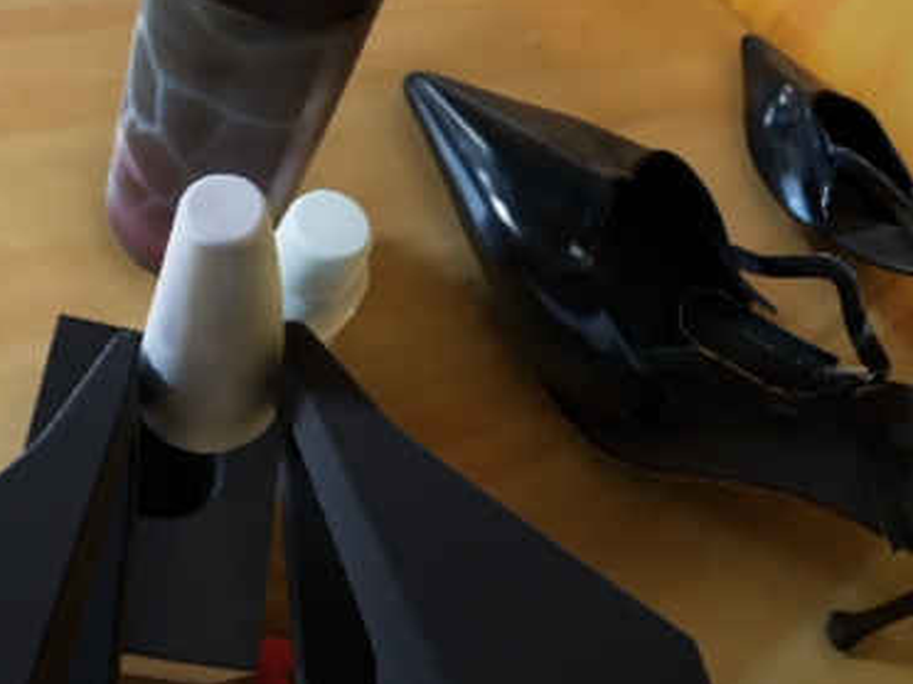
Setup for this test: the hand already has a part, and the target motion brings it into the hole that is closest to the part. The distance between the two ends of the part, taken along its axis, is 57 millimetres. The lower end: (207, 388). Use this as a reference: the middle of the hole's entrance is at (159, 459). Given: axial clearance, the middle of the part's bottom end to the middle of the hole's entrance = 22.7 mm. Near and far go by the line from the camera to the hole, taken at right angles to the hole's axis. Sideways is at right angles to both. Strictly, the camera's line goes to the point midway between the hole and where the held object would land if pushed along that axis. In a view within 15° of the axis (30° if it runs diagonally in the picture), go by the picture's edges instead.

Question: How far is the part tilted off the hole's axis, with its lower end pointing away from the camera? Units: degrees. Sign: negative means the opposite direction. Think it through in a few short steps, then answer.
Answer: Lower end at (207, 388)
50 mm back along its center line: (221, 239)
If it were straight, that would be at (299, 202)
The difference has a component of 61.0 px toward the camera
At about 7.27 px/mm, that's 61.0 / 7.27 = 8.4 mm
Its back end leans asin(8.4 / 50) = 10° that way, so its lower end points away from the camera
Answer: 10
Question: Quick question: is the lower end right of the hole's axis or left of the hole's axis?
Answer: right
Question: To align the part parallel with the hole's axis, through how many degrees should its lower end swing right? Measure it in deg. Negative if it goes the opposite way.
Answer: -7
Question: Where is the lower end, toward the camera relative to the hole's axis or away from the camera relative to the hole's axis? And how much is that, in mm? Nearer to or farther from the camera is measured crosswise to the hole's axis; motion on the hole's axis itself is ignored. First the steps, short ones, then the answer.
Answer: Lower end at (207, 388), hole at (159, 459)
Gap along the axis ≈ 22.7 mm
Pushed straight in, it lands at (182, 437)
Its miss has a component of 29.9 px away from the camera
Scale that way ≈ 5.02 px/mm
Offset = 29.9 / 5.02 = 6.0 mm
Answer: 6.0 mm away
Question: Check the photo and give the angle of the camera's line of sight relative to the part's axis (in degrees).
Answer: 18
